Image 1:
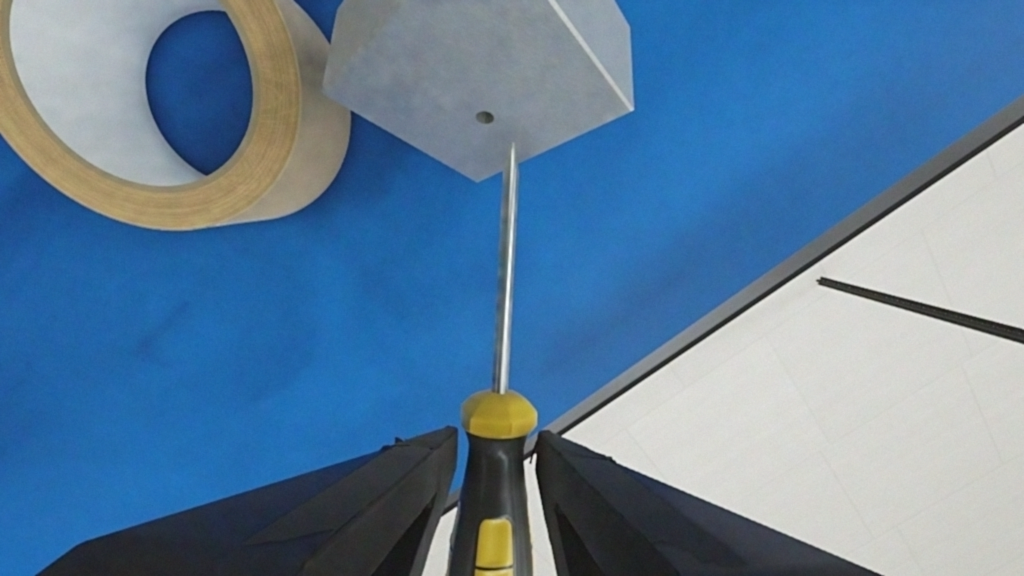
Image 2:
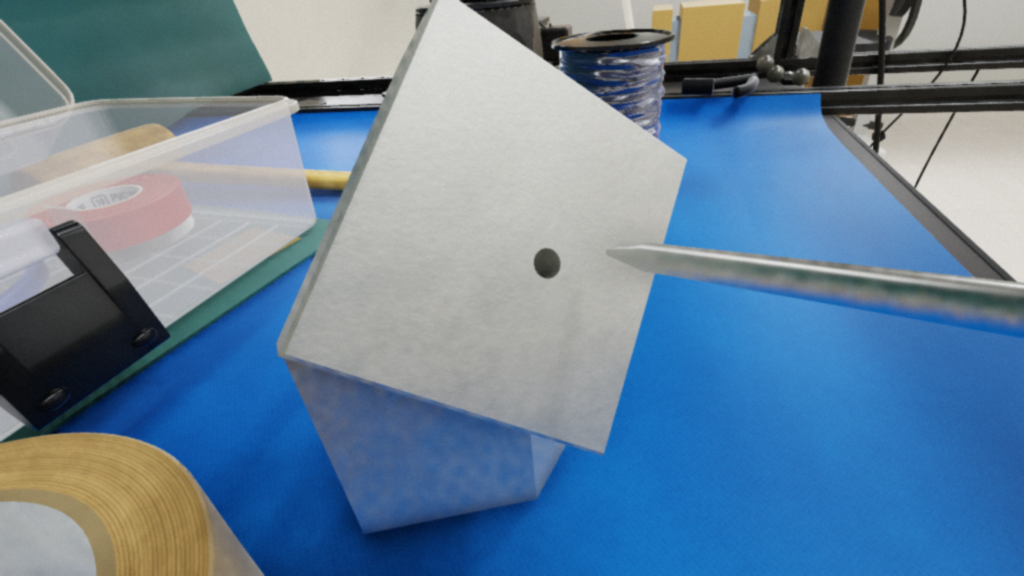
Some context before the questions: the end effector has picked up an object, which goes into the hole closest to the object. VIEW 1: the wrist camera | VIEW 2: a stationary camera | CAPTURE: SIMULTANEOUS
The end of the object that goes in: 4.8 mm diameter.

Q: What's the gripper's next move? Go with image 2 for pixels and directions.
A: Swing the object's rear end 12° toward the top of the picture and 3° to the near side, pivoting on its leading end. Move the object 9.0 mm to the near side. Then guide it straight in.
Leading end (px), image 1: [512, 143]
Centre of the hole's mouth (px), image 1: [484, 117]
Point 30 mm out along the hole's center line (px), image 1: [478, 208]
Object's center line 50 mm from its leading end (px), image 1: [503, 307]
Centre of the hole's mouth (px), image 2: [547, 263]
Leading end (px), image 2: [608, 251]
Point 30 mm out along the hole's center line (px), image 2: [667, 243]
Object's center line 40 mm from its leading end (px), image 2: [857, 286]
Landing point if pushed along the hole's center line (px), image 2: [586, 255]
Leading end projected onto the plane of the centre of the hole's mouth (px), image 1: [513, 124]
